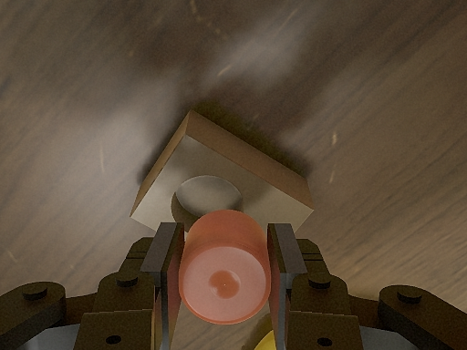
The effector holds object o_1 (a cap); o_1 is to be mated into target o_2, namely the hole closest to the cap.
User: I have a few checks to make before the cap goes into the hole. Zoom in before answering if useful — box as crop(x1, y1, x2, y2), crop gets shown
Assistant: crop(100, 80, 370, 350)
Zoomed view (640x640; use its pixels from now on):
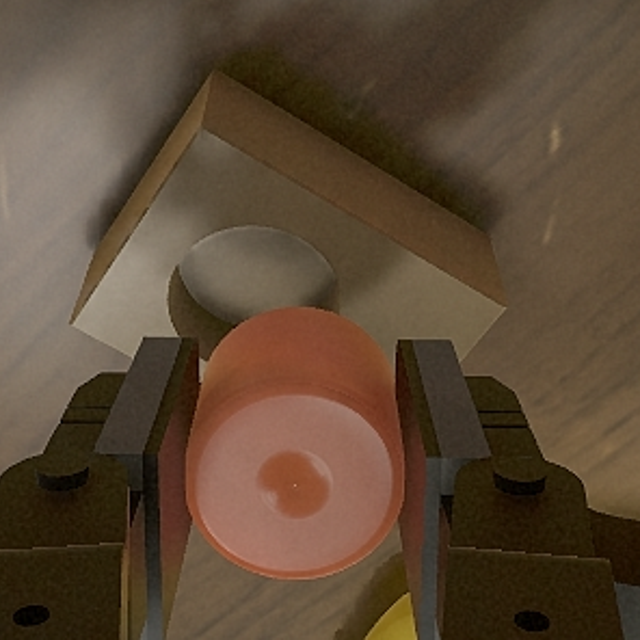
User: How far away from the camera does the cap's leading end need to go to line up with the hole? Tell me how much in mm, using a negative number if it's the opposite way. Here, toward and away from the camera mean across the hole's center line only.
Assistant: 2.9
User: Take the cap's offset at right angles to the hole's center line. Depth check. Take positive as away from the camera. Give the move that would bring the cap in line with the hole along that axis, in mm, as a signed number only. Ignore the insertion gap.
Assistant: +2.9
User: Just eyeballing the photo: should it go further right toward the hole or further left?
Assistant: It should go further left.
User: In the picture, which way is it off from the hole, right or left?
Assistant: right
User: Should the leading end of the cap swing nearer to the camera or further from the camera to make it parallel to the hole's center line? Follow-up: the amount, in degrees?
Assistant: nearer, 11.3°
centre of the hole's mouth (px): [254, 303]
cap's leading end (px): [298, 399]
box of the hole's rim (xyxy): [167, 225, 341, 375]
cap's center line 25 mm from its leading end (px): [294, 485]
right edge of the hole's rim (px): [340, 308]
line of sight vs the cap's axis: 24.0°
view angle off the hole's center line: 30.9°
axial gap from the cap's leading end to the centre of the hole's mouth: 30.0 mm
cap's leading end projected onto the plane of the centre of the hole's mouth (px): [301, 290]
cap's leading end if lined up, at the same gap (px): [243, 413]
